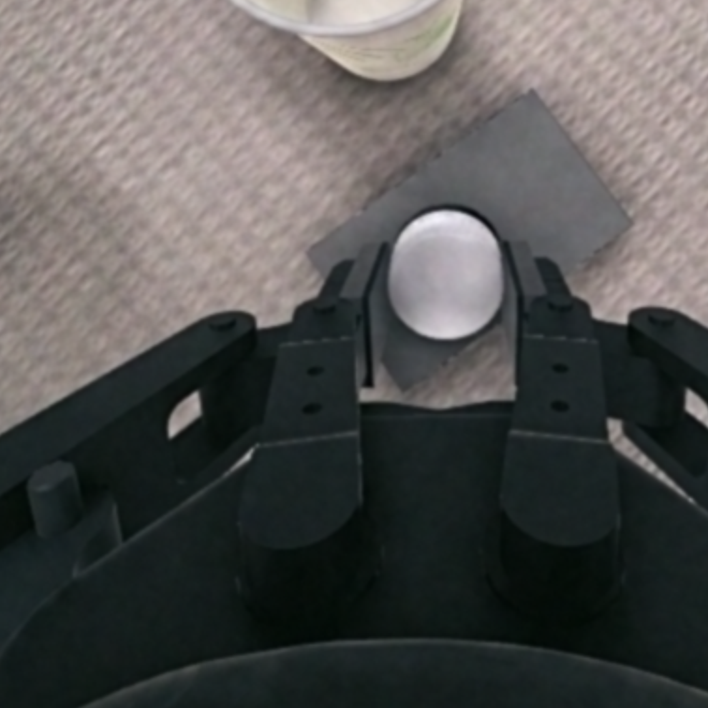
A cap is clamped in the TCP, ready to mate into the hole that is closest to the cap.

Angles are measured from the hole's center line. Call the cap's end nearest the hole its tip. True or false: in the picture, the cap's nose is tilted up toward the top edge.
True
